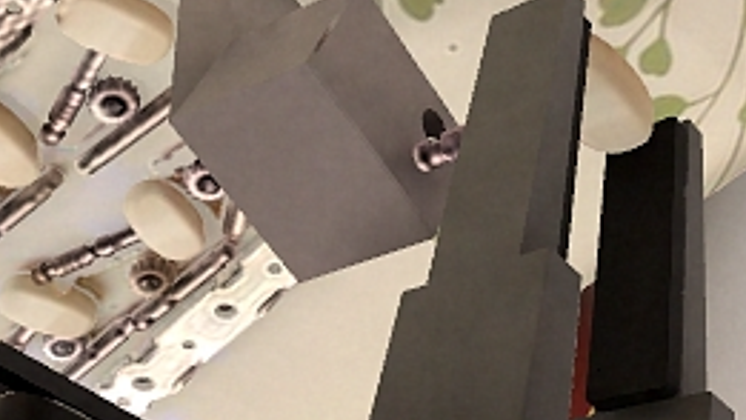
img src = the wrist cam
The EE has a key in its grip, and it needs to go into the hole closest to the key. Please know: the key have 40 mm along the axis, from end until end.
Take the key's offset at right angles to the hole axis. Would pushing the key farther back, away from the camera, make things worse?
No

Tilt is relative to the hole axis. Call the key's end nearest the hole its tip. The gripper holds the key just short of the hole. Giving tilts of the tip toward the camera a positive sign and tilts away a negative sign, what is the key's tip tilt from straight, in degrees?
-5°

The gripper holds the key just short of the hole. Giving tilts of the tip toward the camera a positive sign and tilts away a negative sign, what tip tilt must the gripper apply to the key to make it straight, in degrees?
+5°

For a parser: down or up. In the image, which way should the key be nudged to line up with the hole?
up

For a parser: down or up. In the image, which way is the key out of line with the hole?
down
